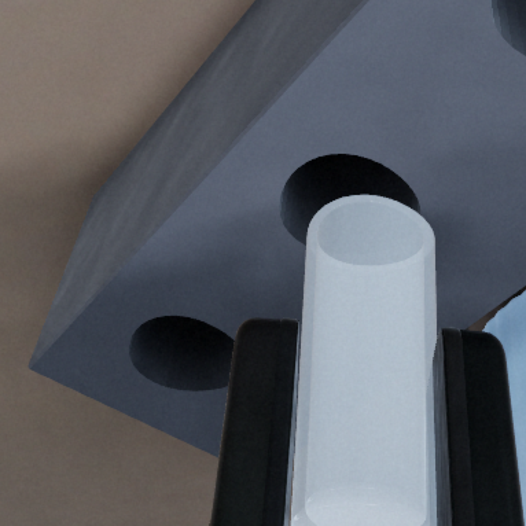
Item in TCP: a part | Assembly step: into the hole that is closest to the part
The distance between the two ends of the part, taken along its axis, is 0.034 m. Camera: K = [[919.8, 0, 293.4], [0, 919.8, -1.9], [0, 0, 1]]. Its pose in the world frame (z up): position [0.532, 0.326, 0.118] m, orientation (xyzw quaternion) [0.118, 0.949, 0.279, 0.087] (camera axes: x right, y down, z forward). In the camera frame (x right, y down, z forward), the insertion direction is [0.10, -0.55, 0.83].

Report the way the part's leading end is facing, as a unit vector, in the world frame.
[-0.01, -0.12, -0.99]
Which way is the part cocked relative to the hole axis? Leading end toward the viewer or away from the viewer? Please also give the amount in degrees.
Toward, 7 deg
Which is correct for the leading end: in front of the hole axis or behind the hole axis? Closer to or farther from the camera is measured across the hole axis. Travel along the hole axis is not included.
Behind
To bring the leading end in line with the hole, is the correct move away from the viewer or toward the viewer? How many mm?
Toward, 2 mm
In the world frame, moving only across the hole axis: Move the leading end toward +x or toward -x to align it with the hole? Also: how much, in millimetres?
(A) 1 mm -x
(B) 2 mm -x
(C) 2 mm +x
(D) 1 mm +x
C
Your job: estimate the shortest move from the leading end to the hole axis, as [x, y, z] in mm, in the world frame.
[2.1, -3.0, 0.0]
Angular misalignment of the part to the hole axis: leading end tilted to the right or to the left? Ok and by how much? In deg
Left, 1 deg
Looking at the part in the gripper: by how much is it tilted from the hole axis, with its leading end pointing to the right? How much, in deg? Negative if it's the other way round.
-1
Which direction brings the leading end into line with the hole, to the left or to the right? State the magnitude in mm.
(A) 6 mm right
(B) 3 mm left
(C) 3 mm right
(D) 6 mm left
B
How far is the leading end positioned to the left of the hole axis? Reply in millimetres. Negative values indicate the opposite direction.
-3
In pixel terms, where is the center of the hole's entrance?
(347,207)
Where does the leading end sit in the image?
(369,234)
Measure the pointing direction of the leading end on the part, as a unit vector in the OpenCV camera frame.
[0.08, -0.64, 0.76]
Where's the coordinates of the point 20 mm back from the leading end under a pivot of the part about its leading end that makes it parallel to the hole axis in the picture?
(363,378)
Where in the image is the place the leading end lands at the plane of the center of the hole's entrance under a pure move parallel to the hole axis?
(369,222)
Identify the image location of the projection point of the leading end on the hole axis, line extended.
(347,219)
